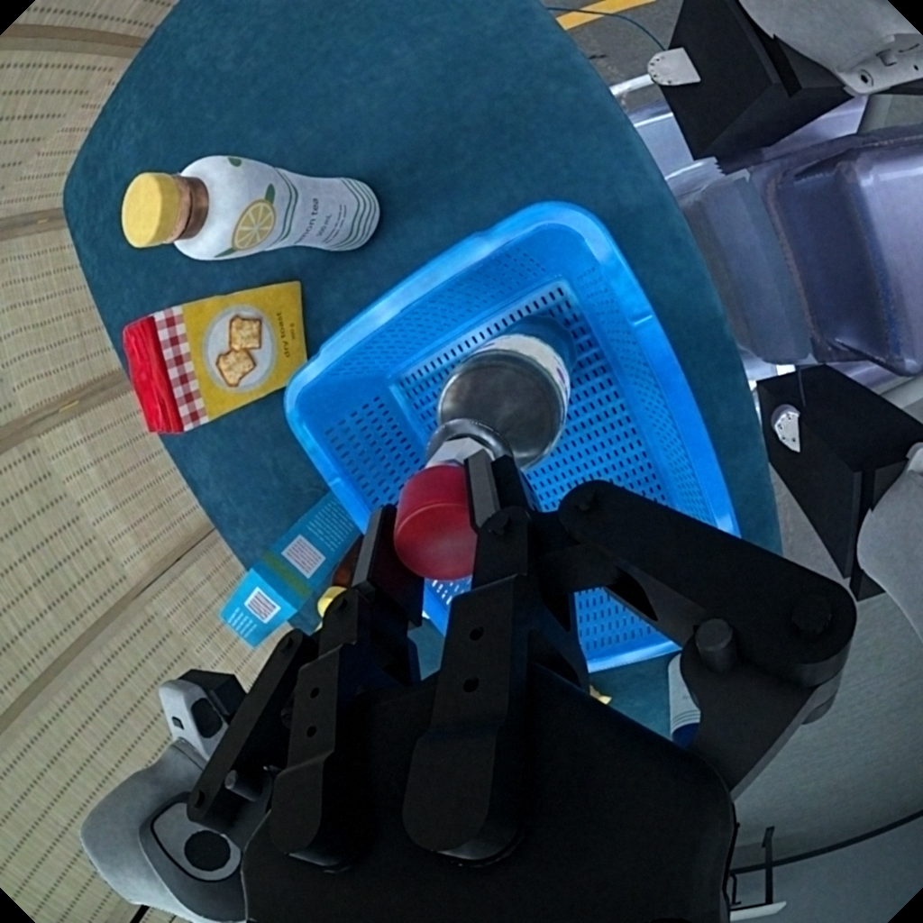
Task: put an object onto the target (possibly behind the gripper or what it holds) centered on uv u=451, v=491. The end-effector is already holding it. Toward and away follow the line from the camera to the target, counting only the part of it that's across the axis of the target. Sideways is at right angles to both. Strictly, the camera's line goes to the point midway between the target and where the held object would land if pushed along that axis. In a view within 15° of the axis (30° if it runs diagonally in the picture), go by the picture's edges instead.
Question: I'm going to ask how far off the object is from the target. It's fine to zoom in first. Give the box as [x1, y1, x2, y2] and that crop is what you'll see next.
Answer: [350, 430, 490, 570]
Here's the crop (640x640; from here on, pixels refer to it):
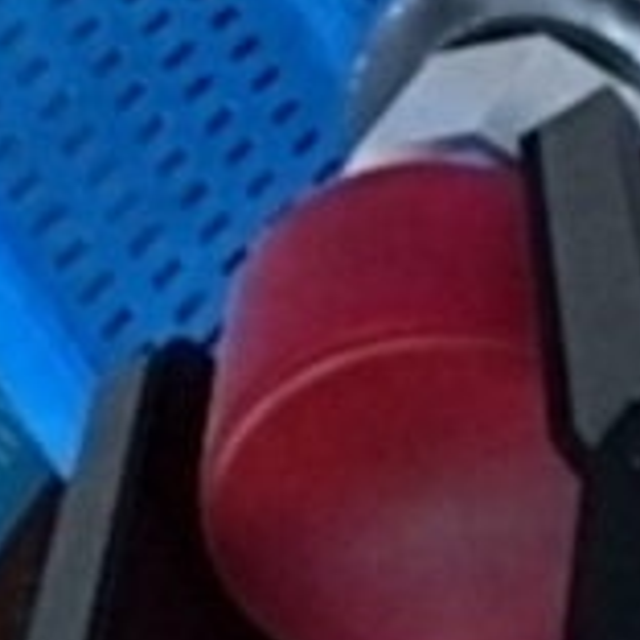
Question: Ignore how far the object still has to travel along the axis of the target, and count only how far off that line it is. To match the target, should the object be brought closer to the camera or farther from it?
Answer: Closer
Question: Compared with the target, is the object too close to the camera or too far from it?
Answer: Too far
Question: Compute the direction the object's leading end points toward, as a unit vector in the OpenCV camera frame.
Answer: [-0.04, -0.45, 0.89]
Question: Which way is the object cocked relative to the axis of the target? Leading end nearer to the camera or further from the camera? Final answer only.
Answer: further
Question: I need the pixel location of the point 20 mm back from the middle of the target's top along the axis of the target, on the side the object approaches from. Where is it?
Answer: (366, 436)
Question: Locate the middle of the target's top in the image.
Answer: (462, 282)
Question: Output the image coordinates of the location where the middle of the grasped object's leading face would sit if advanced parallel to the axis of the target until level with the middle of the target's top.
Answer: (455, 310)
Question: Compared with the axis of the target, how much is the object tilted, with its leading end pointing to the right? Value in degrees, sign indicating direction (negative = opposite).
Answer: -17
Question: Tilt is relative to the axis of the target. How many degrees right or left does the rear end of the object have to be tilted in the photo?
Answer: 17° left.
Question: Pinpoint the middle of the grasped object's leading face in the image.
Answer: (433, 347)
